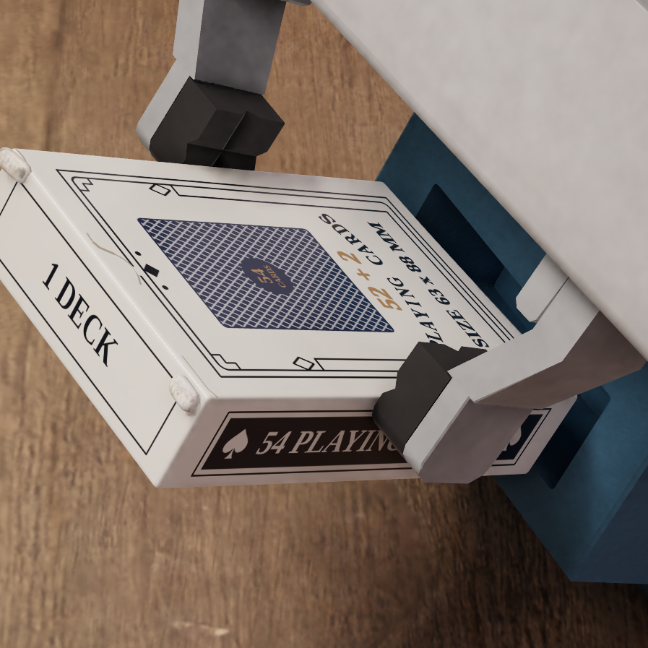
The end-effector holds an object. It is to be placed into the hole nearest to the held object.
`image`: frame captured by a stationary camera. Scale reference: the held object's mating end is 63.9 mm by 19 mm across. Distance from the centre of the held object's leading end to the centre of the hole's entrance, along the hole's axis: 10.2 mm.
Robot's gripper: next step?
Tilt the object's tail end 4 deg up in the image and 7 deg away from the camera, pivoting on its leading end. Then push it straight in.
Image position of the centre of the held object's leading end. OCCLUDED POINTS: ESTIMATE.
[454, 323]
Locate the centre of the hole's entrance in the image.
[492, 331]
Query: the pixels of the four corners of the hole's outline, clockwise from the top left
[435, 181], [612, 398], [552, 491], [384, 270]
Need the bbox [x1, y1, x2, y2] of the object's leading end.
[338, 180, 580, 475]
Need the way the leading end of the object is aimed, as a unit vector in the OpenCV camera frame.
[0.67, 0.02, 0.75]
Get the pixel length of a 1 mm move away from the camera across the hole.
3.6
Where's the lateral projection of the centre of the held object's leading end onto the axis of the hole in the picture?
[452, 325]
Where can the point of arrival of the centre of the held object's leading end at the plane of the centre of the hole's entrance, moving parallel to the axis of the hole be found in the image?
[494, 329]
